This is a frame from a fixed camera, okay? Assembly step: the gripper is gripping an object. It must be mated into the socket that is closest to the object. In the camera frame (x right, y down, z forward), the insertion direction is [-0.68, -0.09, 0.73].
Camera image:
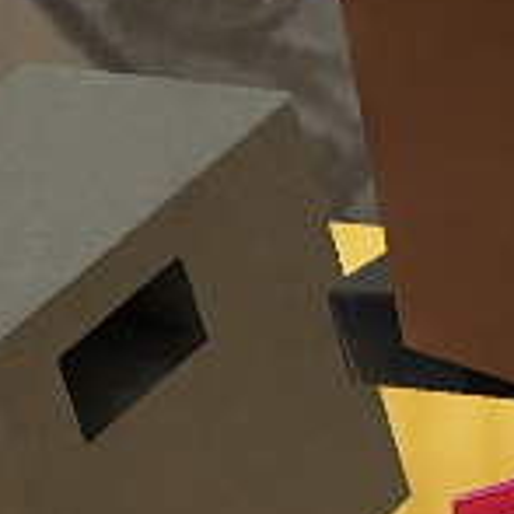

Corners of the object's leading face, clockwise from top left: (321, 289), (447, 206), (472, 298), (346, 383)
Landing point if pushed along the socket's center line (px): (148, 255)

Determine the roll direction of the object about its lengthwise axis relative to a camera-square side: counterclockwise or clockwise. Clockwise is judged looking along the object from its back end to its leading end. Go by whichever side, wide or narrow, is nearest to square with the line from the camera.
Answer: Counterclockwise

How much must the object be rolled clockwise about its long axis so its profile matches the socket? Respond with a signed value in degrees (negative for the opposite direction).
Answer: -6.6

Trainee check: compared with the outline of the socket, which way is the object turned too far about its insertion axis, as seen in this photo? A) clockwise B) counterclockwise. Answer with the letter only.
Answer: A

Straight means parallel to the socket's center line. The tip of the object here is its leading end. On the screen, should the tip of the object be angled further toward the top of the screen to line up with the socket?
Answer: Yes

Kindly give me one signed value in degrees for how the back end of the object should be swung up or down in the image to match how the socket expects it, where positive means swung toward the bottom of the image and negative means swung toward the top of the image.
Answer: +2.8°

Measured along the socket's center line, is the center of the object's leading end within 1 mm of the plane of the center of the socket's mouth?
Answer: No

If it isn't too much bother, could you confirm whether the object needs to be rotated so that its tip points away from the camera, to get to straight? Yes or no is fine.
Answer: No

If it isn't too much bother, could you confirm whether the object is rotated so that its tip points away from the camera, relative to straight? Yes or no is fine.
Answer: Yes
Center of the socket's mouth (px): (133, 349)
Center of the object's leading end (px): (397, 293)
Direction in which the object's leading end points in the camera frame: [-0.64, -0.03, 0.76]
